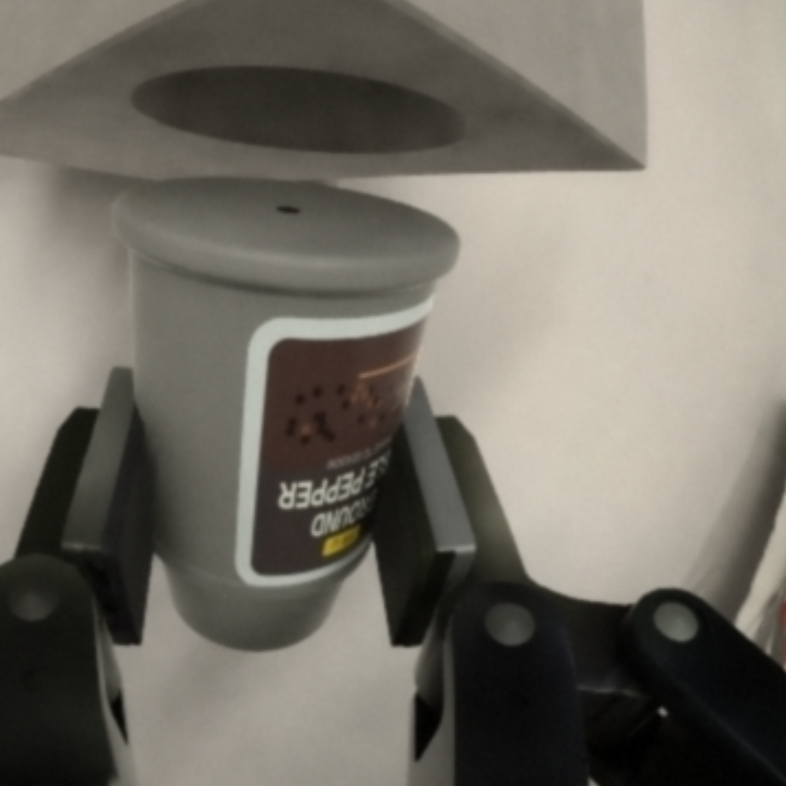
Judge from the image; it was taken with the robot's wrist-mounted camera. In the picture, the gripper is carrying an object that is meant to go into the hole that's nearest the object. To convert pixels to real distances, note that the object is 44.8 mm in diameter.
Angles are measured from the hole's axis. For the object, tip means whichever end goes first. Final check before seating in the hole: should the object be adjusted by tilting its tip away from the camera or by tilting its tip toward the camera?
It should be adjusted by tilting its tip 18° away from the camera.
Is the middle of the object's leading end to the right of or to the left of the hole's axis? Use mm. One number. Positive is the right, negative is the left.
-0.2
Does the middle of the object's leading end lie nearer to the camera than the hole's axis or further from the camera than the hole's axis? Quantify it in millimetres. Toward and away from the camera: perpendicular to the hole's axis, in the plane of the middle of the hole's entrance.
Nearer, 3.0 mm
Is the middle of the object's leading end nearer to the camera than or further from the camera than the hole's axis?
Nearer
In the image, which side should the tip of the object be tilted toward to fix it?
Left
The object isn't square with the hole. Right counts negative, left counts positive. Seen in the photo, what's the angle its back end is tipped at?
2°
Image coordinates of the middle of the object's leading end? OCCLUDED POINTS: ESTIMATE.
(289, 204)
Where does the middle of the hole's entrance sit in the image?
(299, 120)
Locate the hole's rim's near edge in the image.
(304, 68)
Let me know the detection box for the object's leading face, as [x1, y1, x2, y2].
[114, 170, 461, 258]
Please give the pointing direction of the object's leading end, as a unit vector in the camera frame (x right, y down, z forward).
[0.13, -0.95, -0.28]
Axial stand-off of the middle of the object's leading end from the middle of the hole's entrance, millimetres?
11.9 mm
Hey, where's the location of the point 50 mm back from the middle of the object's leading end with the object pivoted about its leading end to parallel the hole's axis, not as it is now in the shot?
(260, 566)
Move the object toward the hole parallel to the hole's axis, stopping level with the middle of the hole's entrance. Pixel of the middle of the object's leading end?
(297, 114)
